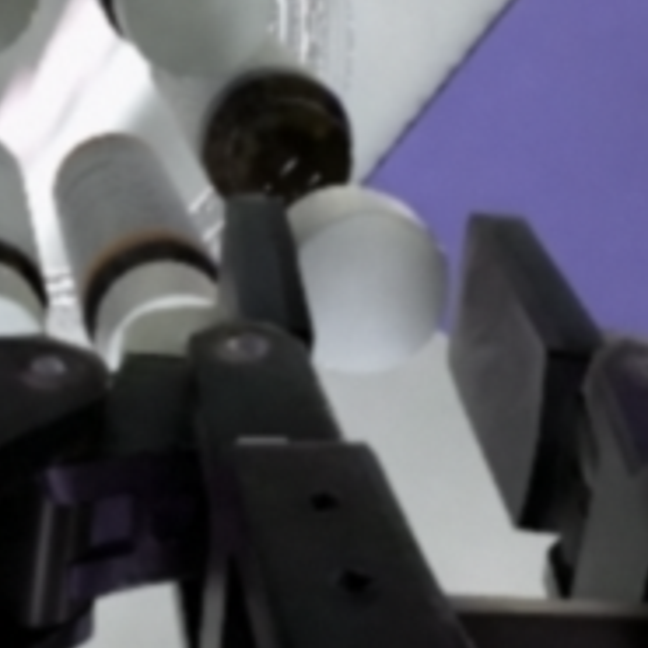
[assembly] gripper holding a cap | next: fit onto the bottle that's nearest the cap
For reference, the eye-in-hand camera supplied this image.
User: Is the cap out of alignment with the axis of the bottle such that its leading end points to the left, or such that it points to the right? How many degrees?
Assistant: Right, 3°
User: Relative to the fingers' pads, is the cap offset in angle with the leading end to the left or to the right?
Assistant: Left
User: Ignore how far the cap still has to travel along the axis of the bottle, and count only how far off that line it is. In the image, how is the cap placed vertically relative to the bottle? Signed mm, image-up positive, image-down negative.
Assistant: -4.0 mm
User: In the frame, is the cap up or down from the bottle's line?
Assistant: It's down from the line in the frame.
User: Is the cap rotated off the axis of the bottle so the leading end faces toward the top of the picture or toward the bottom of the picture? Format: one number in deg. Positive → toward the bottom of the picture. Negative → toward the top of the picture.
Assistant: 6
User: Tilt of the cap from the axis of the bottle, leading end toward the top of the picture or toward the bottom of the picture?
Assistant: Down
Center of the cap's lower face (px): (341, 260)
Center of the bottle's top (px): (293, 166)
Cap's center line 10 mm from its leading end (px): (360, 284)
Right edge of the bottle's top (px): (353, 163)
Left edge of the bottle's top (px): (233, 169)
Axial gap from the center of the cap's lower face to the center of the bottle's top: 27.0 mm
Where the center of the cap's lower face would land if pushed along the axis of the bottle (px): (290, 192)
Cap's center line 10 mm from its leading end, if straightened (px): (363, 291)
